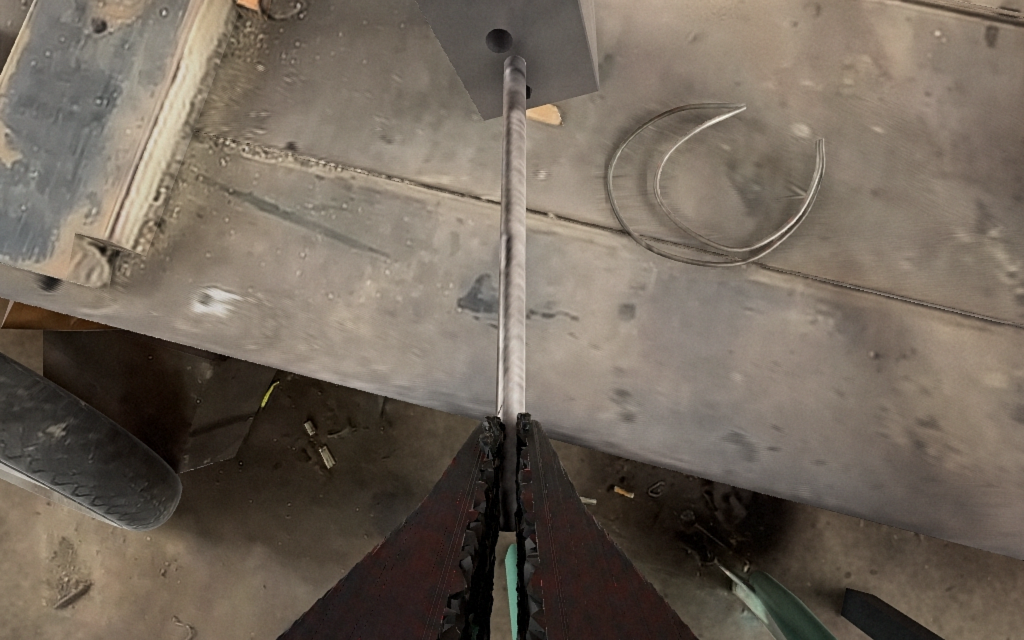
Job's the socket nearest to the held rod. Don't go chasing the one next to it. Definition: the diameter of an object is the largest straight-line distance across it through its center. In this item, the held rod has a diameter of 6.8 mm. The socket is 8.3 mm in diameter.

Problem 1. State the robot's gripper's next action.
Move the held rod 5 mm left and 5 mm closer to the camera. Then push it straight in.
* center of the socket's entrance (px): (499, 41)
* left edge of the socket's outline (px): (485, 40)
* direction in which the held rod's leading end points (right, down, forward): [0.01, -0.94, 0.34]
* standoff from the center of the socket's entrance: 4 mm
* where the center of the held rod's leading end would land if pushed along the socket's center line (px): (515, 55)
